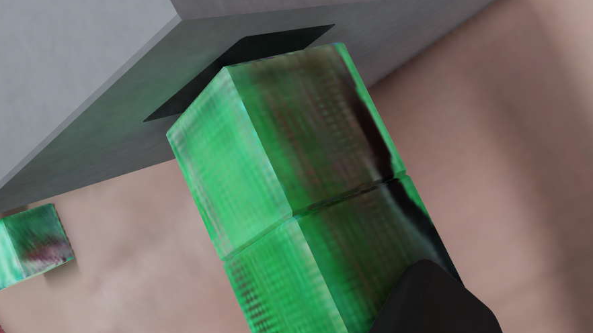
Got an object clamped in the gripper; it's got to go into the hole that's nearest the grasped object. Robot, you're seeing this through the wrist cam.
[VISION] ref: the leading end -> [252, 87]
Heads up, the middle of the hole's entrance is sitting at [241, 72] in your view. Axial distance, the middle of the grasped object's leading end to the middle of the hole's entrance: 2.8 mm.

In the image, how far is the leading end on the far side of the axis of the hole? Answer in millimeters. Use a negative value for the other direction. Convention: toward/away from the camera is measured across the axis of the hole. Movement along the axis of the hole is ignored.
-0.9

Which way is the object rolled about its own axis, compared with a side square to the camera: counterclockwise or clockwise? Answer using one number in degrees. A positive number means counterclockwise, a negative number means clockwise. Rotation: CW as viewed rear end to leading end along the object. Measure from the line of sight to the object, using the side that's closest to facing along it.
-35.7

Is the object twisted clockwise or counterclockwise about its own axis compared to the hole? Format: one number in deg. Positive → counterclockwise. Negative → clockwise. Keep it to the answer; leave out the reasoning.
16.6

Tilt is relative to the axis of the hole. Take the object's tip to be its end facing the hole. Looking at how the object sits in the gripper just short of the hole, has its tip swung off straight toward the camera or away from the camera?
Its tip has swung 3.8° away from the camera.

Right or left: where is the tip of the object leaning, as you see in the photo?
right

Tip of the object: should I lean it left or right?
Left.

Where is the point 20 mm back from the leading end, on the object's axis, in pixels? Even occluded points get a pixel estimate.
[313, 219]

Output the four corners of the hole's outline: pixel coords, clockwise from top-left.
[140, 123], [242, 36], [337, 23], [239, 98]

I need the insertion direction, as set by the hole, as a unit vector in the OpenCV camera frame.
[-0.48, -0.87, 0.14]

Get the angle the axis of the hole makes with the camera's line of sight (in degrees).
76.4°

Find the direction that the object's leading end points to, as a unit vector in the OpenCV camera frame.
[-0.42, -0.89, 0.20]

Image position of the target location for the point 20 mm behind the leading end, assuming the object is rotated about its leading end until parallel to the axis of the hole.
[323, 214]

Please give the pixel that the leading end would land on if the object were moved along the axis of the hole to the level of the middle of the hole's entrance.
[242, 69]
